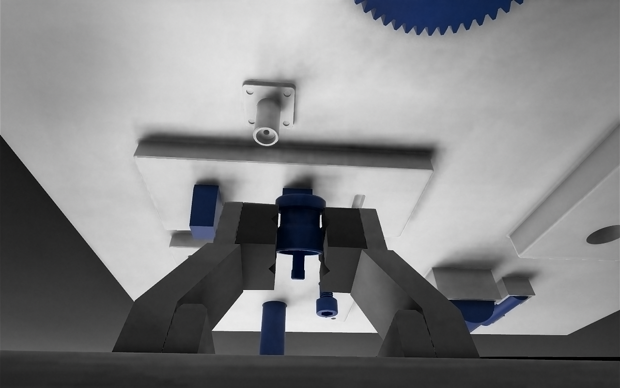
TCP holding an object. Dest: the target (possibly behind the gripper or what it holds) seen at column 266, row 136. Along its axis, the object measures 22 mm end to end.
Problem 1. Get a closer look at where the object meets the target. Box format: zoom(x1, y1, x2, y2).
zoom(150, 50, 430, 330)
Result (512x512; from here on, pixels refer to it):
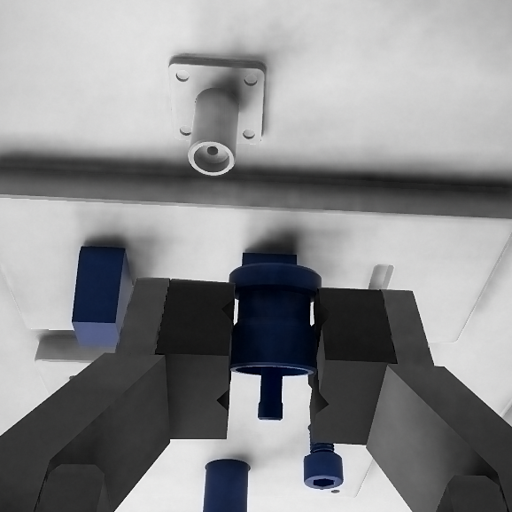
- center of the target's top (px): (211, 158)
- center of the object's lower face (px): (275, 275)
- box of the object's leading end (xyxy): [229, 261, 321, 287]
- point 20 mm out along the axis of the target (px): (202, 244)
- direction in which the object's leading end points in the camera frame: [0.03, -0.96, 0.29]
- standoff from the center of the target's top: 22.4 mm
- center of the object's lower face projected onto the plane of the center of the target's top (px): (276, 178)
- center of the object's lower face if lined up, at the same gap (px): (201, 256)
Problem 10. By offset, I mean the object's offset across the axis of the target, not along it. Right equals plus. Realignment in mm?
-11.5 mm
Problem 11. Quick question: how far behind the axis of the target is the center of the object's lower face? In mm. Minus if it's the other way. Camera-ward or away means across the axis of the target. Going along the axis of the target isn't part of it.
3.6
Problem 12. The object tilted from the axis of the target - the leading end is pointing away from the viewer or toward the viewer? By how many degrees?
toward, 23°
